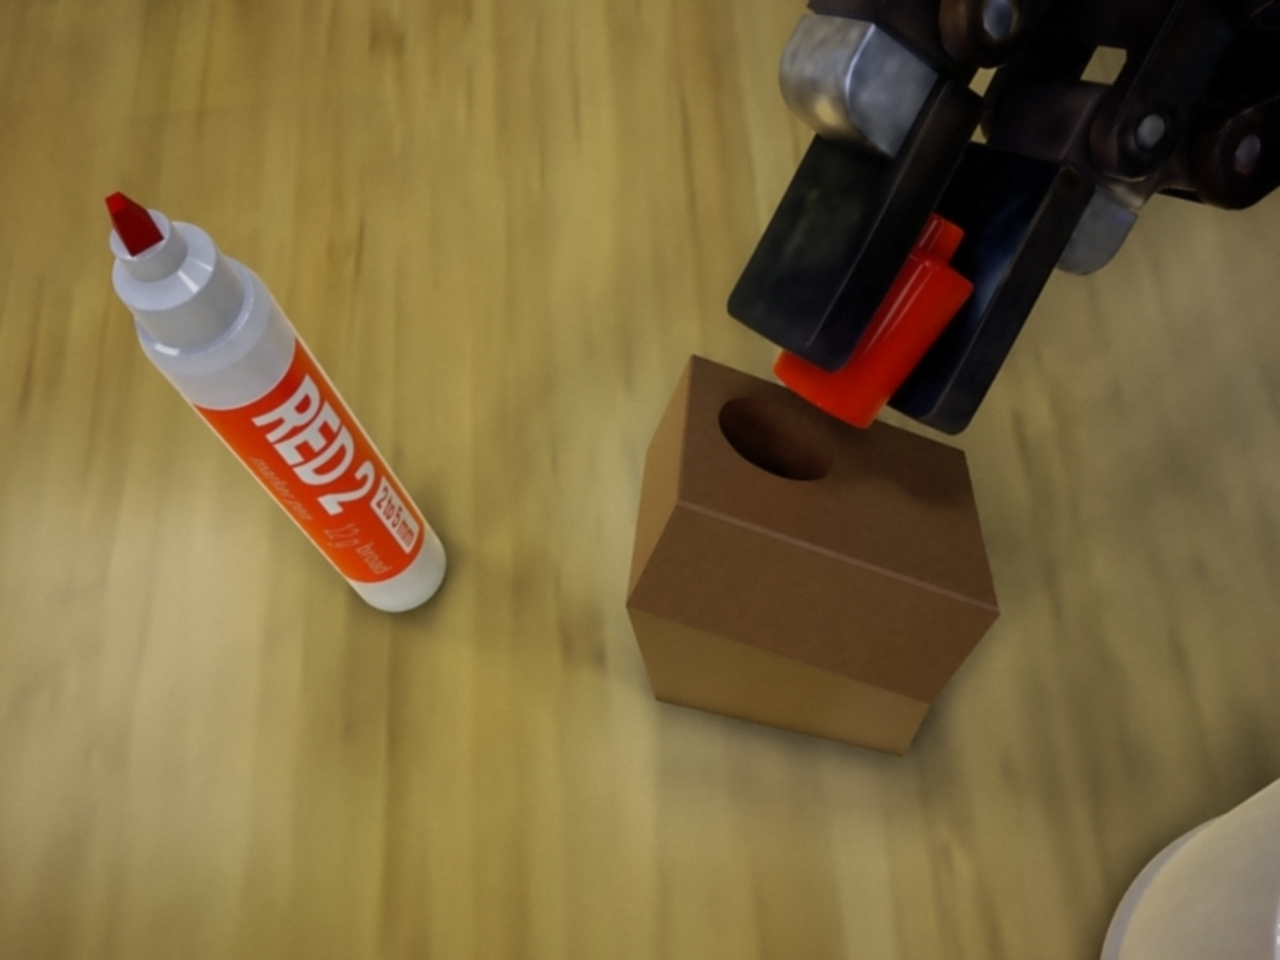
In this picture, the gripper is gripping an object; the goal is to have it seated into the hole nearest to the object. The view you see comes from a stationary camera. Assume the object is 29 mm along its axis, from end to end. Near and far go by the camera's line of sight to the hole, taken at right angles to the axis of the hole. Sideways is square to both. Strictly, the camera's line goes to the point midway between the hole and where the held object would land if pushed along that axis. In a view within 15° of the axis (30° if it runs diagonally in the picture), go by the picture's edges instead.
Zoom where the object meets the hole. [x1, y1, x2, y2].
[610, 130, 1040, 560]
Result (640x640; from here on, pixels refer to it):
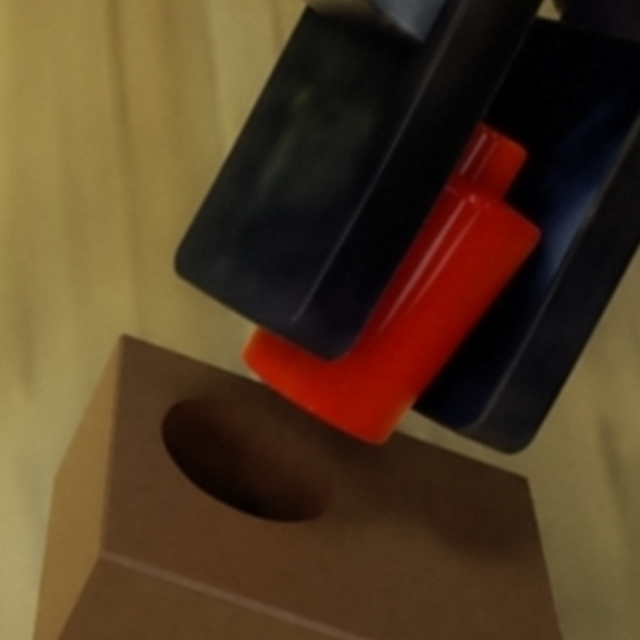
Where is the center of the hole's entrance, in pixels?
x=247, y=458
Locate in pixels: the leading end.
x=311, y=399
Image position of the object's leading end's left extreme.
x=239, y=354
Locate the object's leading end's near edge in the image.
x=307, y=413
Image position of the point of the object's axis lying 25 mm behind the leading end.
x=463, y=161
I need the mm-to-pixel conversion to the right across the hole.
10.5
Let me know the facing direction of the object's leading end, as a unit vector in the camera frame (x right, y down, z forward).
[-0.49, 0.82, 0.28]
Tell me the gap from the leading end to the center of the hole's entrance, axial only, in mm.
9.1 mm
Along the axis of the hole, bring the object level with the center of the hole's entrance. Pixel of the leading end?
x=270, y=473
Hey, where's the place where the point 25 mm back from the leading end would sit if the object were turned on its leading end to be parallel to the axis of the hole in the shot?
x=438, y=170
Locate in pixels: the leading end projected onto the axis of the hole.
x=287, y=384
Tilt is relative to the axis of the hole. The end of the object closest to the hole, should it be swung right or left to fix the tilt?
It should be swung right.
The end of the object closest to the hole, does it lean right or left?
It leans left.
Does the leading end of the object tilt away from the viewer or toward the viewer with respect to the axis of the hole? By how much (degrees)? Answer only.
Toward, 20°
